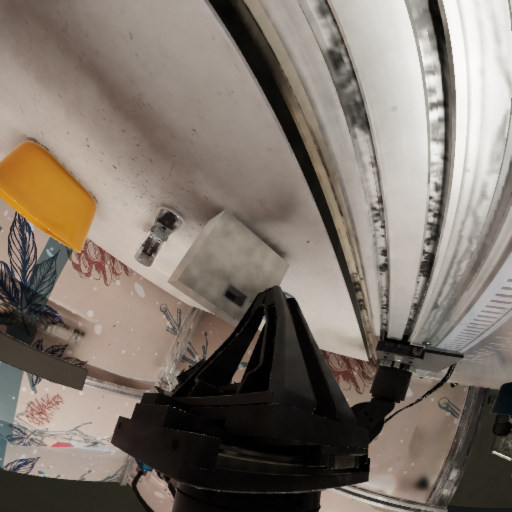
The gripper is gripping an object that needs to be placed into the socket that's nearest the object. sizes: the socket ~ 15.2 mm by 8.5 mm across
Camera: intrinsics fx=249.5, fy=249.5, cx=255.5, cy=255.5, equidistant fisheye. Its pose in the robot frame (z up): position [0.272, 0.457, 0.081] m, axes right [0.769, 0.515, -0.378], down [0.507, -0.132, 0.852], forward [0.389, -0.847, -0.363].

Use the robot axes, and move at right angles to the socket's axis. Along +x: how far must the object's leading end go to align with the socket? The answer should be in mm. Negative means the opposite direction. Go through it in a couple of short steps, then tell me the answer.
Move down in the image ≈ -3.1 mm, along [0.40, -0.01, 0.92]
Move farther from the camera ≈ -7.9 mm, along [0.92, -0.02, -0.40]
x: -3.1 × 0.4 + -7.9 × 0.92 = -8.5 mm
Answer: -8.5
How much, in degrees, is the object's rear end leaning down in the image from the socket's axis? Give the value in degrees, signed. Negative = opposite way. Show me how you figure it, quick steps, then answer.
Leading end at (256, 301)
20 mm back along its center line: (279, 299)
If it were straight, that would be at (275, 302)
The difference has a component of 3.4 px up in the image
At about 1.73 px/mm, that's 3.4 / 1.73 = 2.0 mm
Its rear end leans asin(2.0 / 20) = 6° that way, so its leading end points down in the image
Answer: -6
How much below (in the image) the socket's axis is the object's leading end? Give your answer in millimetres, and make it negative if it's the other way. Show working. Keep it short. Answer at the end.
Leading end at (256, 301), socket at (235, 296)
Gap along the axis ≈ 14.4 mm
Pushed straight in, it lands at (245, 301)
Its miss has a component of 4.5 px down in the image
Scale that way ≈ 1.47 px/mm
Offset = 4.5 / 1.47 = 3.1 mm
Answer: +3.1
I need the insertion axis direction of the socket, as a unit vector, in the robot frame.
[-0.02, -1.00, 0.00]
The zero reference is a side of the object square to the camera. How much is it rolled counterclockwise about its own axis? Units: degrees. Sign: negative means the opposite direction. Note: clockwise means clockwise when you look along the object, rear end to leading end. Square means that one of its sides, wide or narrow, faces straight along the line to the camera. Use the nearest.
-29
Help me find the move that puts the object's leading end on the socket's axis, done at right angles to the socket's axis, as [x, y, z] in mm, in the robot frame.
[-8.4, 0.2, 0.3]
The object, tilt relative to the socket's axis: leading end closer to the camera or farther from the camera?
closer
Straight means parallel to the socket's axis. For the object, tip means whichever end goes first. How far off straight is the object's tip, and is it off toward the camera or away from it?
8°, toward the camera
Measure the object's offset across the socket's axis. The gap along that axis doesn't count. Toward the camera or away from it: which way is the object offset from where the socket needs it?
Away
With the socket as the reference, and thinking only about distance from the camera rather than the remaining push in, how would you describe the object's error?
Further from the camera than the target
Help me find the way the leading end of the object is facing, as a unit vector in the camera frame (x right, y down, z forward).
[-0.64, 0.20, 0.74]
